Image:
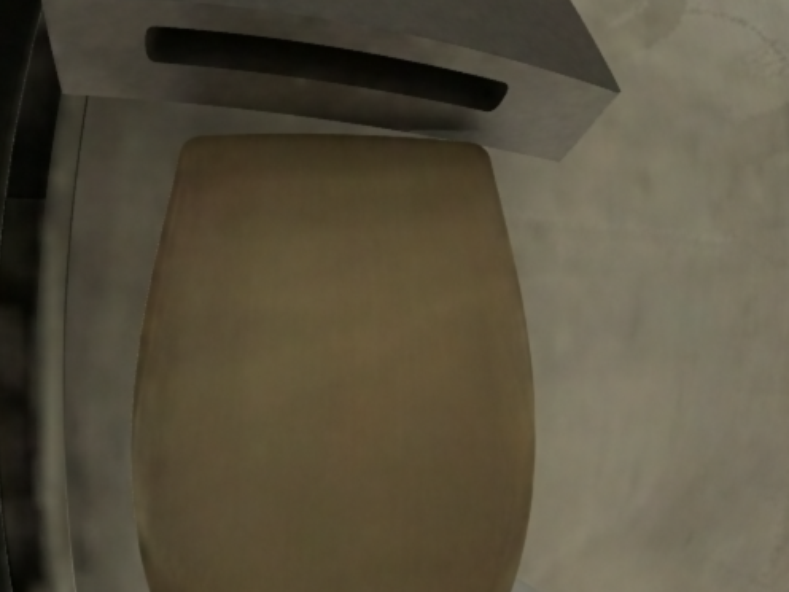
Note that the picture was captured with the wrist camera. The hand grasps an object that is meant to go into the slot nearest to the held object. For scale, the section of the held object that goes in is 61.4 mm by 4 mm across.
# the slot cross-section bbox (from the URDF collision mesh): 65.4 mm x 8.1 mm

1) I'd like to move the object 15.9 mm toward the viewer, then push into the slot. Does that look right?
No. Twist the object 11° clockwise, as seen from its rear end. Then make that move, and push it straight in.
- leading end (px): (336, 136)
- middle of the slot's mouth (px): (335, 65)
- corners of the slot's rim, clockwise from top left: (144, 25), (512, 84), (493, 113), (146, 61)
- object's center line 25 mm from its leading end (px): (338, 251)
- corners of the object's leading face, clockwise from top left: (195, 130), (474, 137), (471, 146), (198, 140)
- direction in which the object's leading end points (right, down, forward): [0.04, -0.88, 0.47]
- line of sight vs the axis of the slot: 41°
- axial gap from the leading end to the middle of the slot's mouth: 2.4 mm
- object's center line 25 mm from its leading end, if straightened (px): (339, 250)
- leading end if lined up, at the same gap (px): (335, 74)
